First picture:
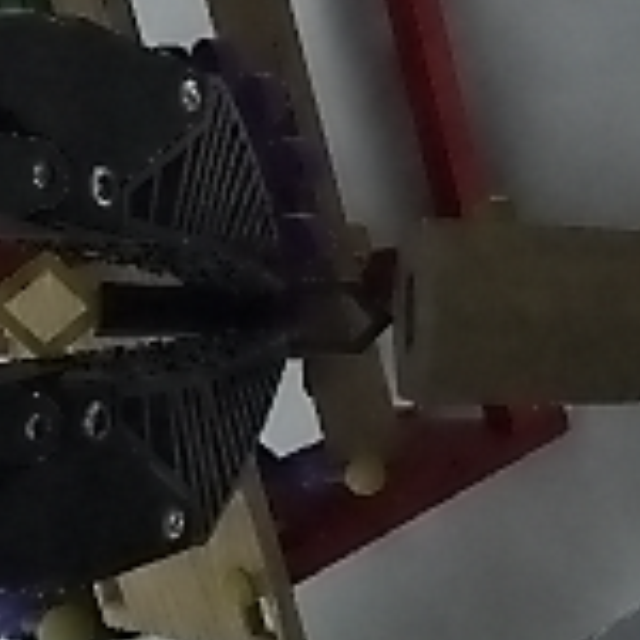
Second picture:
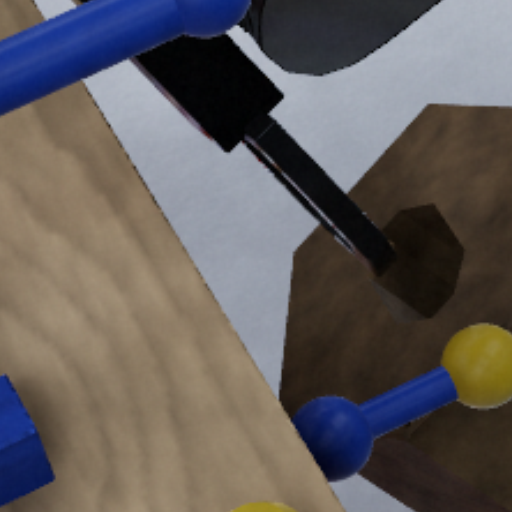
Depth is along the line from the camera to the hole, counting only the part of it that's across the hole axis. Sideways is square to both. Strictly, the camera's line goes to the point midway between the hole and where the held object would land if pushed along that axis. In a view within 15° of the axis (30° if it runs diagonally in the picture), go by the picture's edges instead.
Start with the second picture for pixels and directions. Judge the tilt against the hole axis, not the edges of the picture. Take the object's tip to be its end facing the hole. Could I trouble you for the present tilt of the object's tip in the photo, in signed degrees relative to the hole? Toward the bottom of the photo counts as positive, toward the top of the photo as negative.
+9°

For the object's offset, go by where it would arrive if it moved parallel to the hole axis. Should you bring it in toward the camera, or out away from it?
Out away from it

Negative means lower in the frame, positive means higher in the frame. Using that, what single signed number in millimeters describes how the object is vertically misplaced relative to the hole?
-2 mm

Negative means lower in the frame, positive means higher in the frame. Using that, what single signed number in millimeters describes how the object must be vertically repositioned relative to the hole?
+2 mm

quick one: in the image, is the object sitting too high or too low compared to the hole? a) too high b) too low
b

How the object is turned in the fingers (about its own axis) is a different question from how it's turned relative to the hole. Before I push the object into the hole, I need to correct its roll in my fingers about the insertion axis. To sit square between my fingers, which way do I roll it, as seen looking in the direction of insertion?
Clockwise

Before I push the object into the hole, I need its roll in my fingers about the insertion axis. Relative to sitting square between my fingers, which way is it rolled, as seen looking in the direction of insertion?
Counterclockwise

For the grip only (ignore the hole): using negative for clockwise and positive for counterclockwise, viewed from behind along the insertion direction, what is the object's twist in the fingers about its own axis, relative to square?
11°
